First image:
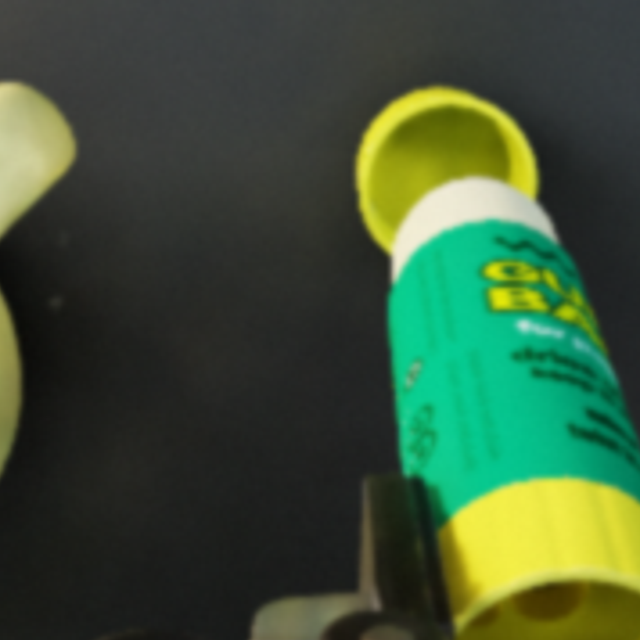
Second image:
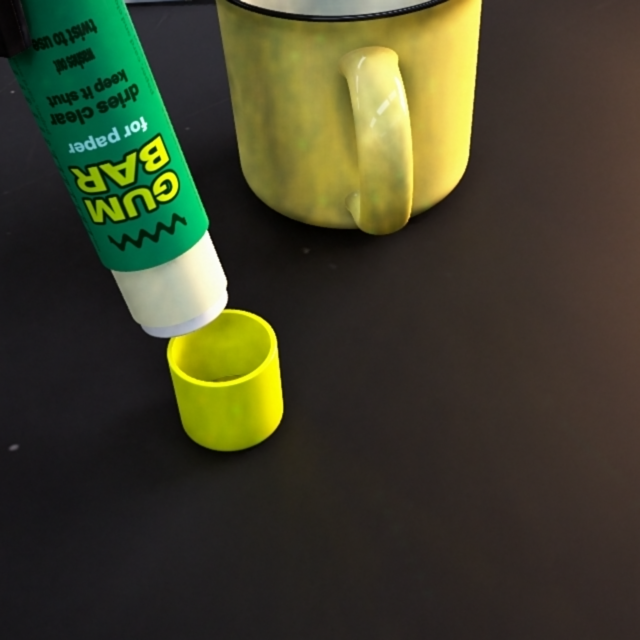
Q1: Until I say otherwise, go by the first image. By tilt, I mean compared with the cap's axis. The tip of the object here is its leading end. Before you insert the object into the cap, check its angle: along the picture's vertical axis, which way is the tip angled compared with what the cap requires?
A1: Up
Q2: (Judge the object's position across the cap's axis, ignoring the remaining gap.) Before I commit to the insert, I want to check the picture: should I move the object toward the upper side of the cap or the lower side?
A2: Move it toward the upper side in the picture.
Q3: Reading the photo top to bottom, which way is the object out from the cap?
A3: Toward the bottom
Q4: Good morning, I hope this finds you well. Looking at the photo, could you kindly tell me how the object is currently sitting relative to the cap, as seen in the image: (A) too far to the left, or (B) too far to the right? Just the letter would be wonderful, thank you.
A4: B
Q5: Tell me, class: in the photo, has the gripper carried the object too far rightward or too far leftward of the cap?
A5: It has carried it too far rightward.
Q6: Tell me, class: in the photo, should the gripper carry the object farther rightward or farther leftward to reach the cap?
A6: It should carry it farther leftward.
